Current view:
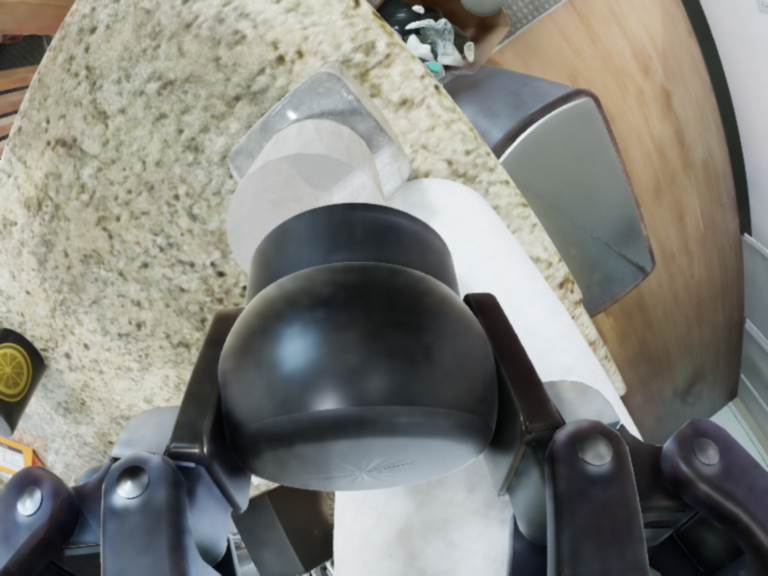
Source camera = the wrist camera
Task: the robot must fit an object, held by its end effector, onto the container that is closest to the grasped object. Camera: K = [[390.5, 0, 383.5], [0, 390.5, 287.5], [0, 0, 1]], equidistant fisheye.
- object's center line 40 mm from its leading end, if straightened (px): (361, 430)
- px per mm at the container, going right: 4.0
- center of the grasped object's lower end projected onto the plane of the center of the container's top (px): (350, 256)
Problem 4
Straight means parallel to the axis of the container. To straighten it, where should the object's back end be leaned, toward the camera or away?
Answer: It should be leaned toward the camera.
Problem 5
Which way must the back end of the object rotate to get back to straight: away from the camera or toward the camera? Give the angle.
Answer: Toward the camera, 14°
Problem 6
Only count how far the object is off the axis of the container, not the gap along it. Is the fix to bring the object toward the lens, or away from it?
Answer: Toward the lens, 6 mm.
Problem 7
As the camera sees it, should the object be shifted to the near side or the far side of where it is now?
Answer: the near side
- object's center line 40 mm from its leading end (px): (361, 454)
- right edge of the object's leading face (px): (450, 285)
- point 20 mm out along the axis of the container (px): (300, 278)
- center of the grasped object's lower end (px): (351, 283)
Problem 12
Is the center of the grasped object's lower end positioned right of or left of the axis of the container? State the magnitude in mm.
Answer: right, 11 mm
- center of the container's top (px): (307, 233)
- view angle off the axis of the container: 28°
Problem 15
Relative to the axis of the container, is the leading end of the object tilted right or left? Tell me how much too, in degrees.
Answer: left, 1°
